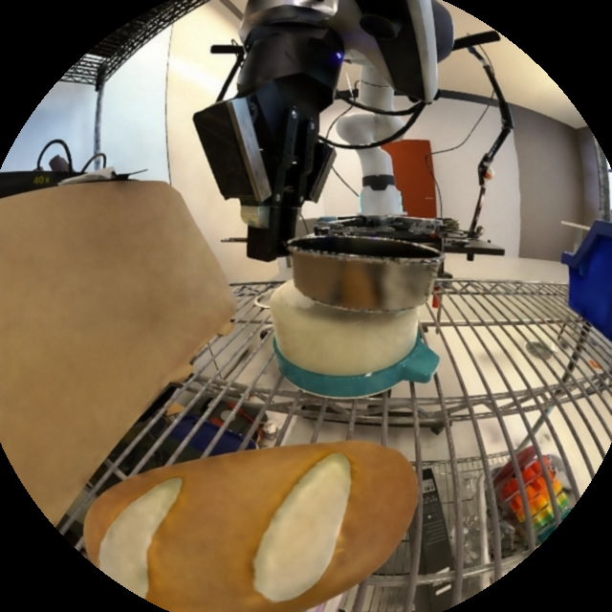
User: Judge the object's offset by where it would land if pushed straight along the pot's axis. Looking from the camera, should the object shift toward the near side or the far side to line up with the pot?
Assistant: Far side
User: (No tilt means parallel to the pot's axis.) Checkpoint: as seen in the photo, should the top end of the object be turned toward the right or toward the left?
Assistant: left
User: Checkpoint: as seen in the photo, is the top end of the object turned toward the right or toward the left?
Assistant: right
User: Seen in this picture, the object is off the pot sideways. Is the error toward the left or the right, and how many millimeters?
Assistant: Toward the right, 13.1 mm
